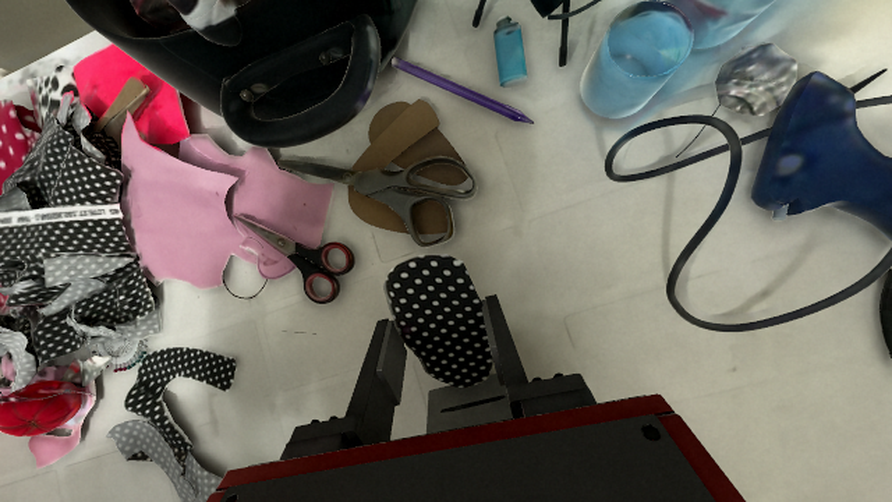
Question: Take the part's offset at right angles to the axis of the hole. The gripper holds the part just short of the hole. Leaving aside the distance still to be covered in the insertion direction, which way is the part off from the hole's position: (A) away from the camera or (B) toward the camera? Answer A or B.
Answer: A

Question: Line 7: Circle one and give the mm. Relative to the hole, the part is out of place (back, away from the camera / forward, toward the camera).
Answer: Back, away from the camera, 5.7 mm

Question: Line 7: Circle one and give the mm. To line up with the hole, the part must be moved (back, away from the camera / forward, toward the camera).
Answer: Forward, toward the camera, 5.7 mm

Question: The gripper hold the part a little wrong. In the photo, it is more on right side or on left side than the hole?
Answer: Right side

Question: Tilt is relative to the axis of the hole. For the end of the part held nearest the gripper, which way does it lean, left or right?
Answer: right

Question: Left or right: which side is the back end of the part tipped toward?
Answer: Right

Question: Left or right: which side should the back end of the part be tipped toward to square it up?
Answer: Left

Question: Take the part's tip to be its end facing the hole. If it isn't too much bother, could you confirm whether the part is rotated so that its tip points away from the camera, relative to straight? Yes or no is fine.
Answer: Yes
